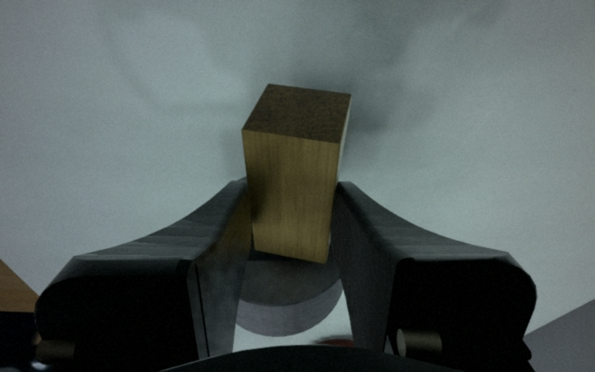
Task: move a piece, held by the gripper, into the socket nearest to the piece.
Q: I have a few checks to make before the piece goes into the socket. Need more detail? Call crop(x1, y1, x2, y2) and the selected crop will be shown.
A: crop(140, 70, 400, 330)
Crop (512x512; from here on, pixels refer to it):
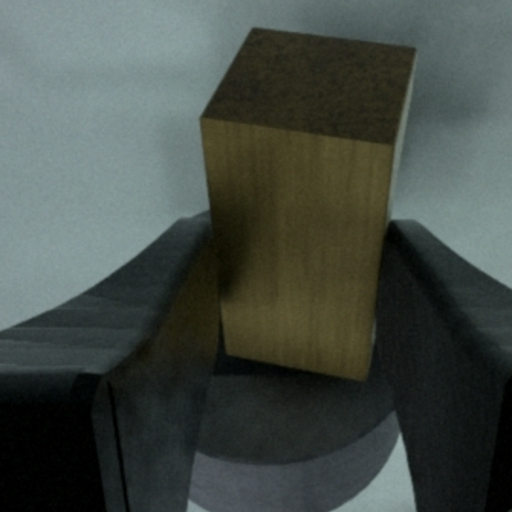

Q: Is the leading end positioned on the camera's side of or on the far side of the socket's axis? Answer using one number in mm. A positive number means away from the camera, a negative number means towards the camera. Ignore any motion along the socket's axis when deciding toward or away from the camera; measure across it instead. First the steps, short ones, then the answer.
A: Leading end at (309, 315), socket at (270, 311)
Gap along the axis ≈ 2.7 mm
Pushed straight in, it lands at (309, 321)
Its miss has a component of 10.1 px towards the camera
Scale that way ≈ 3.92 px/mm
Offset = 10.1 / 3.92 = 2.6 mm
Answer: -2.6

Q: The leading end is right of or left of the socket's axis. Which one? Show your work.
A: Leading end at (309, 315), socket at (270, 311)
Gap along the axis ≈ 2.7 mm
Pushed straight in, it lands at (309, 321)
Its miss has a component of 39.4 px right
Scale that way ≈ 4.62 px/mm
Offset = 39.4 / 4.62 = 8.5 mm
Answer: Right

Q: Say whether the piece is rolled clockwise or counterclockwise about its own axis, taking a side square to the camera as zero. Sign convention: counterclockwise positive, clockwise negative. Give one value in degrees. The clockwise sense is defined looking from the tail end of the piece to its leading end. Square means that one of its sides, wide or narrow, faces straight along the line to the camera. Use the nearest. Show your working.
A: Across its leading end, its midline runs from (244, 303) to (377, 327)
Square to the camera, that would run from (241, 313) to (378, 316)
So it's rolled about 12° clockwise
Answer: -12

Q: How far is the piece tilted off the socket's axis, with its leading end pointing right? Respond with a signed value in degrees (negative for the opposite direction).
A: 0

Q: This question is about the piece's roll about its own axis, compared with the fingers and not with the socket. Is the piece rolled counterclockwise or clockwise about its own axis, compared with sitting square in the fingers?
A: Clockwise

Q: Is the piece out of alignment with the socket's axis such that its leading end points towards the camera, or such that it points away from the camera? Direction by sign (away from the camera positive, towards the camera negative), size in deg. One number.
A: -6

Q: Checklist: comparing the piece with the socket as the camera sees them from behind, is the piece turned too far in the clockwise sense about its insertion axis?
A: Yes

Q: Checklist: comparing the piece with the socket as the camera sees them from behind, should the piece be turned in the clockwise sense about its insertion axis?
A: No

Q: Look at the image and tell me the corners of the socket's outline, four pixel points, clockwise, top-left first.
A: (201, 256), (340, 256), (347, 374), (190, 375)

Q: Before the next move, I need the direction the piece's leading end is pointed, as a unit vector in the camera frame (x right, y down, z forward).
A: [-0.01, 0.72, 0.70]

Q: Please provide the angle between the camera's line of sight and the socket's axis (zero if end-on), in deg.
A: 33

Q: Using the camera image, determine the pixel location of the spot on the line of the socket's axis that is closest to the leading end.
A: (270, 305)
